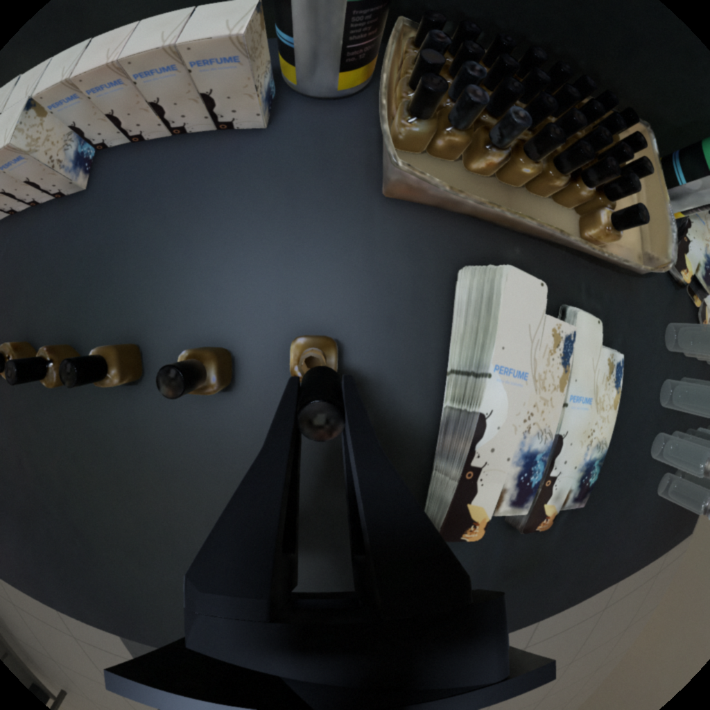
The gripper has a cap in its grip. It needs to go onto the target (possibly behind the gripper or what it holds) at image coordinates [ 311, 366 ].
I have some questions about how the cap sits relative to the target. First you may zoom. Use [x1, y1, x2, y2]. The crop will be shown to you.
[270, 340, 380, 450]
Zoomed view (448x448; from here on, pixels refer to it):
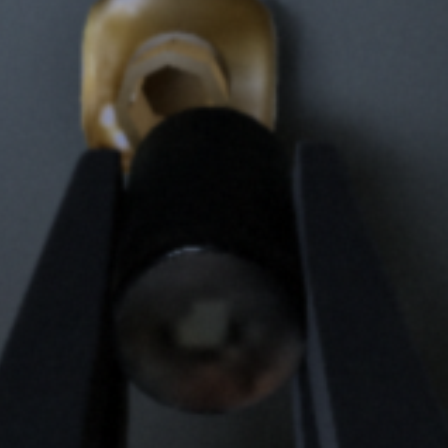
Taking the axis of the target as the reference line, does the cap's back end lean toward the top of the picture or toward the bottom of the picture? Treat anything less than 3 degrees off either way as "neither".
down
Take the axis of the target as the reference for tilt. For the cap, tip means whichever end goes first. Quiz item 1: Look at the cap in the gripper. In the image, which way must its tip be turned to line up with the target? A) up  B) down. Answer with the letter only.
B
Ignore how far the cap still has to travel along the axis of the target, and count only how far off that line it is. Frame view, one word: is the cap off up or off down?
down
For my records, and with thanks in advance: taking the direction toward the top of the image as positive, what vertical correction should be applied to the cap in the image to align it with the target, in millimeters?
+5.8 mm
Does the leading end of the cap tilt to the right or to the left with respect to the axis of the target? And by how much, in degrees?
0 degrees
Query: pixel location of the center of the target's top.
[169, 108]
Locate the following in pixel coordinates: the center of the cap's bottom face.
[210, 179]
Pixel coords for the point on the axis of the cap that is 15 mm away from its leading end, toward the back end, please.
[209, 248]
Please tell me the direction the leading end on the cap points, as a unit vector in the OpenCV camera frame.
[-0.09, -0.31, 0.95]
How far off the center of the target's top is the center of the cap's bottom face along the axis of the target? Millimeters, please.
Hard to tell from nearly end-on: about 0 to 15 mm. A look from the side would help.
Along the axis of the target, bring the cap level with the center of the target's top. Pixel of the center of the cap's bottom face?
[210, 163]
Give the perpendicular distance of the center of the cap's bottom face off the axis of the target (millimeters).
7.2
